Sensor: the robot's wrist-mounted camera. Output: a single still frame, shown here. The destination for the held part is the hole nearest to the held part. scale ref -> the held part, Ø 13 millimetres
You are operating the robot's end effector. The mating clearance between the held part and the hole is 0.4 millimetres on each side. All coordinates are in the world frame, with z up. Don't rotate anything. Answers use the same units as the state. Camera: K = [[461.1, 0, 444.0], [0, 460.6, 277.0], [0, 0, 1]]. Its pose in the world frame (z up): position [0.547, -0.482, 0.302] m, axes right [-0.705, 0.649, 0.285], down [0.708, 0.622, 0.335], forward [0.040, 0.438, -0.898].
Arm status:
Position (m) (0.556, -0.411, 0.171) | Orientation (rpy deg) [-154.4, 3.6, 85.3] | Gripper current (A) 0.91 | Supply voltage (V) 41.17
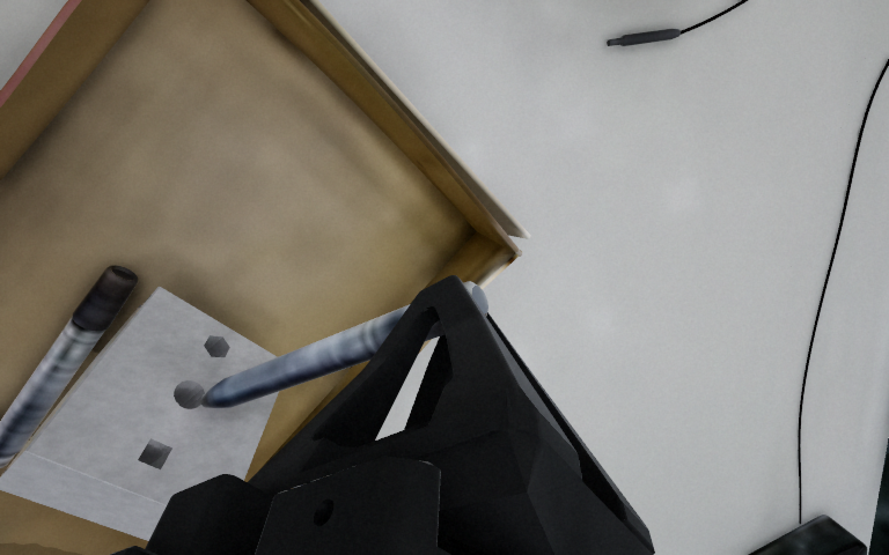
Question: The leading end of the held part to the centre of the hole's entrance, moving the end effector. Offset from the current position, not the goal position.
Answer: (0.006, -0.006, -0.008)
